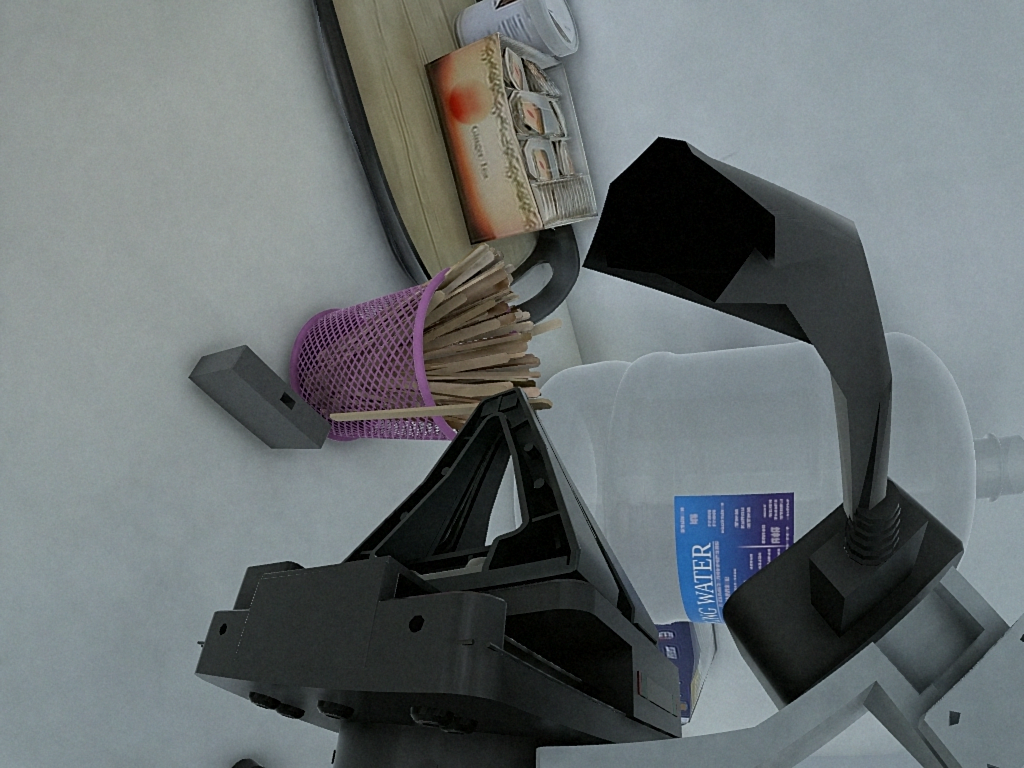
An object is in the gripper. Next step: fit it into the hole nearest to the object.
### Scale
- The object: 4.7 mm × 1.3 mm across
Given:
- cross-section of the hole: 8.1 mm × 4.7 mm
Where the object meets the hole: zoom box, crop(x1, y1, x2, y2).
crop(260, 360, 390, 490)
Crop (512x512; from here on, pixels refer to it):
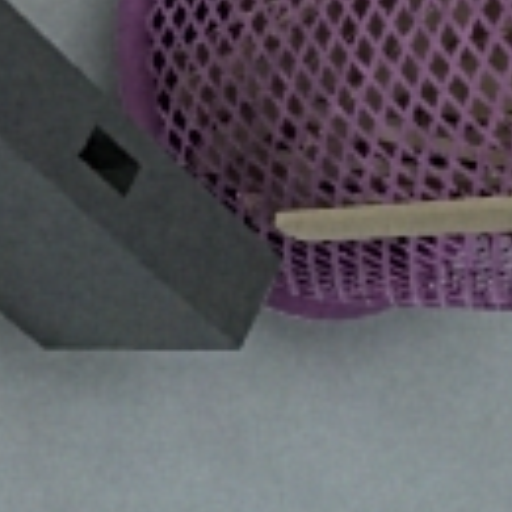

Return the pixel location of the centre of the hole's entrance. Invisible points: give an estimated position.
(110, 161)

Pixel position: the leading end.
(284, 227)

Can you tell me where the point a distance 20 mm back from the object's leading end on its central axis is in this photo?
(395, 220)

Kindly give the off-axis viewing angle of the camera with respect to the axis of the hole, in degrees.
36

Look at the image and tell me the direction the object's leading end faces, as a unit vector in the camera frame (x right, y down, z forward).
[-0.81, 0.08, 0.58]

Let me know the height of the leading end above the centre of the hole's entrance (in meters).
0.0235

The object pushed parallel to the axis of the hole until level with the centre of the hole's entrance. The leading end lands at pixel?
(156, 235)

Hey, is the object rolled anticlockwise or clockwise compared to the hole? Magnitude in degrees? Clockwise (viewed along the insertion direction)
Can't tell exactly from this view: somewhere between 12° clockwise and 17° anticlockwise. A closer look or another angle would help.

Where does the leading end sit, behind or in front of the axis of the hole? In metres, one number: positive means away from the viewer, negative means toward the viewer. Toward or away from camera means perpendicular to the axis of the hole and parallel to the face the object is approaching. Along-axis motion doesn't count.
0.0060

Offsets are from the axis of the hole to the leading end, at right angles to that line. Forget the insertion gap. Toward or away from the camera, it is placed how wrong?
Too far away from the camera

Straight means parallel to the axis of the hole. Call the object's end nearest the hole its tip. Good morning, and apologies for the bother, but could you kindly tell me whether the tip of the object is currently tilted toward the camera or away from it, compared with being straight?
Away

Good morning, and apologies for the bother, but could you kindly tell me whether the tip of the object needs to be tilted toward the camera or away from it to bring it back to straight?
Toward
